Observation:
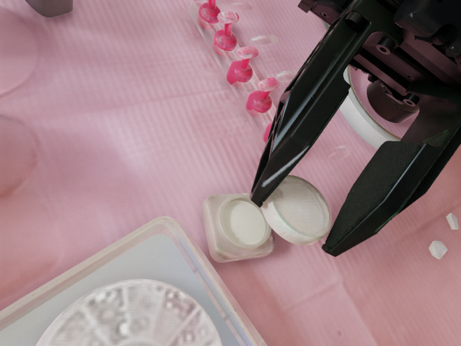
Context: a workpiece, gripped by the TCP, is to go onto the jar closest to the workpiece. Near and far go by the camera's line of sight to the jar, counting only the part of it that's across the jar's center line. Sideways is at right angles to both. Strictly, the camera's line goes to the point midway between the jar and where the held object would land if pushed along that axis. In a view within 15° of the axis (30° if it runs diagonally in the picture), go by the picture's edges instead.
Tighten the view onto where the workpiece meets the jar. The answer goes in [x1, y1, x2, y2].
[190, 130, 360, 300]
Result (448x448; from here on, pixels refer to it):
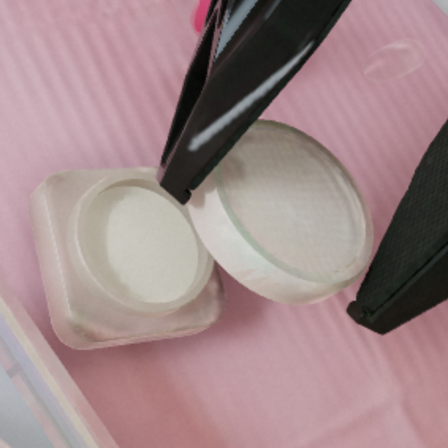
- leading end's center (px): (270, 216)
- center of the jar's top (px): (147, 239)
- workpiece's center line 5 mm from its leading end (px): (288, 201)
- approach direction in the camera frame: [-0.38, 0.42, 0.82]
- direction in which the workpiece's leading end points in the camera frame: [-0.45, 0.54, 0.71]
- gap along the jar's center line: 18 mm
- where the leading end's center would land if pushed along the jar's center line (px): (216, 250)
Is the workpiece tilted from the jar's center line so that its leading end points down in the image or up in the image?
down
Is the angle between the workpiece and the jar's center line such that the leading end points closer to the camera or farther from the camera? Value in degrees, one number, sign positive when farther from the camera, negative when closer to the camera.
-10
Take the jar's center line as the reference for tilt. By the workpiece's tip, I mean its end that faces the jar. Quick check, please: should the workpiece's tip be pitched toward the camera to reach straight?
No
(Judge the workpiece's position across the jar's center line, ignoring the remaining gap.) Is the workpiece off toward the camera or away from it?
away
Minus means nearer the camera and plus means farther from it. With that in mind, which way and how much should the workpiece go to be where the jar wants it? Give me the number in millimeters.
-10 mm
